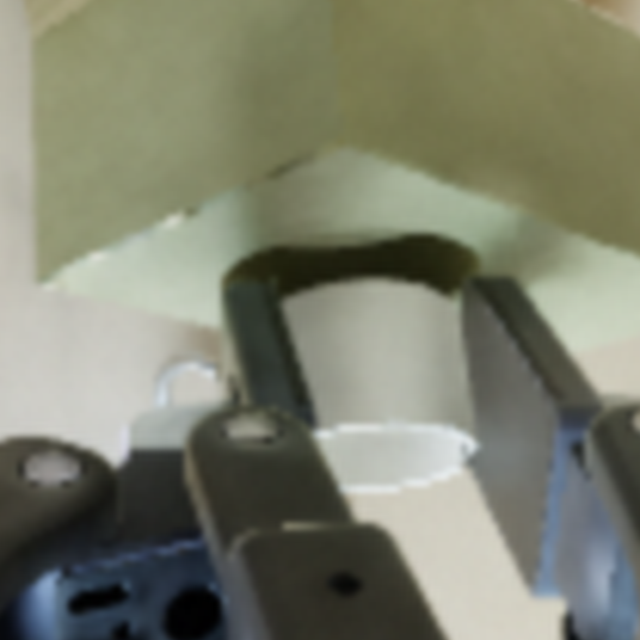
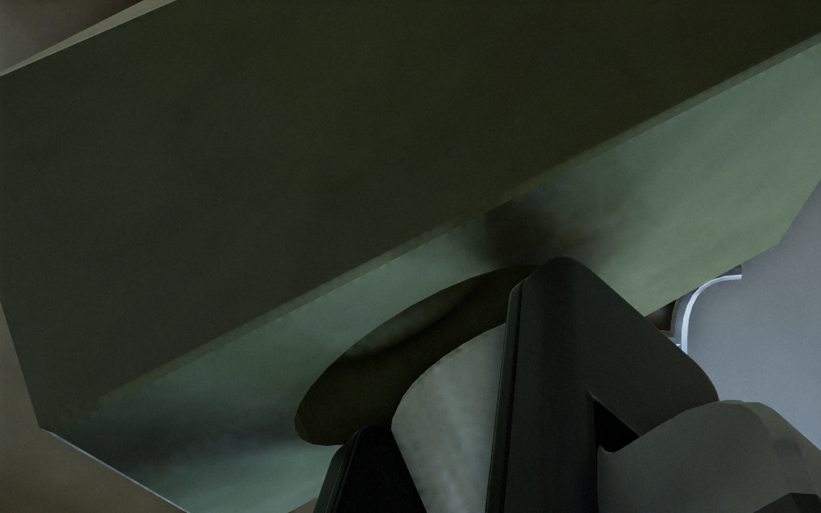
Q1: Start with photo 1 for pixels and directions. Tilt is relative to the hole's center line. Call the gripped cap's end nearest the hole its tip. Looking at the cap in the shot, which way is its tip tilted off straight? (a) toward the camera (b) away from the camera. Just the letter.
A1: b
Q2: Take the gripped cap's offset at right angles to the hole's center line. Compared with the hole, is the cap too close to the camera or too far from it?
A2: Too far
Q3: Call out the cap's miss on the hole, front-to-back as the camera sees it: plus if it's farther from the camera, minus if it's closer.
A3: +7.3 mm
